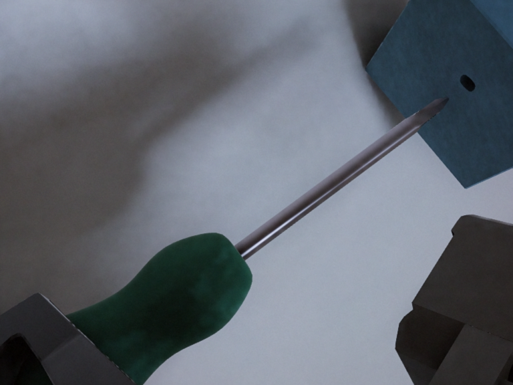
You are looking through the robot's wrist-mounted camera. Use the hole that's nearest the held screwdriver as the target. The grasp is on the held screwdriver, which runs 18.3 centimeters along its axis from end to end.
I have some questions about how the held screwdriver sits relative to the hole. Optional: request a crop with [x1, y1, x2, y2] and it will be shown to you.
[363, 40, 513, 190]
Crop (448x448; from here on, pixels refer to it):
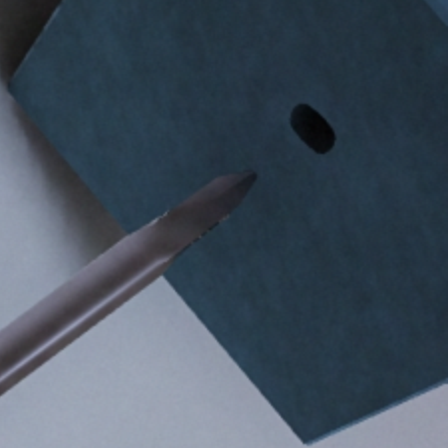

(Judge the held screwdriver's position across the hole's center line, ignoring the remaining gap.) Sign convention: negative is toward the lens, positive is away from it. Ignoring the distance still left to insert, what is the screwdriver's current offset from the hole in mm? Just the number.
-4.1

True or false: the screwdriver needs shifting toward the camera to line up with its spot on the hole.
False

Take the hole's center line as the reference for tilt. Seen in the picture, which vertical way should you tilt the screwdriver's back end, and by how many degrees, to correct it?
Down, 1.5°

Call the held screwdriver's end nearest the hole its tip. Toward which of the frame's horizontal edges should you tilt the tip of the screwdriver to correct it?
Toward the top edge
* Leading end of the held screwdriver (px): (253, 173)
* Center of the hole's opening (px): (312, 128)
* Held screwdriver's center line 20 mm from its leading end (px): (94, 292)
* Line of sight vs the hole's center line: 58.4 degrees
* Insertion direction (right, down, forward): [0.78, -0.60, 0.17]
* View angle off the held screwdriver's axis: 62.5 degrees
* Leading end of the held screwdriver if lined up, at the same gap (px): (237, 188)
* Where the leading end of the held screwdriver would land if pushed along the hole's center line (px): (330, 113)
